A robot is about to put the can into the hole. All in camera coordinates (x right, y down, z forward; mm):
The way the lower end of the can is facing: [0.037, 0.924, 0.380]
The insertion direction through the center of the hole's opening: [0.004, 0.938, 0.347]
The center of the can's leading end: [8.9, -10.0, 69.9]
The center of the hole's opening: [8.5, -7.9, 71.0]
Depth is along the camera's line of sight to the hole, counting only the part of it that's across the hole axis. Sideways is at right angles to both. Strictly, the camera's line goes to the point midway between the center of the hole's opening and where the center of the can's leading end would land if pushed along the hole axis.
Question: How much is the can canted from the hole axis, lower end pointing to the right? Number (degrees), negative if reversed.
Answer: 2

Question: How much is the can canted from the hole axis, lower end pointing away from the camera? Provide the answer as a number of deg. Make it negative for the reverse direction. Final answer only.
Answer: 2

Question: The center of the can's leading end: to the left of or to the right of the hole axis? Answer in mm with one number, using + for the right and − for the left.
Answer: 0
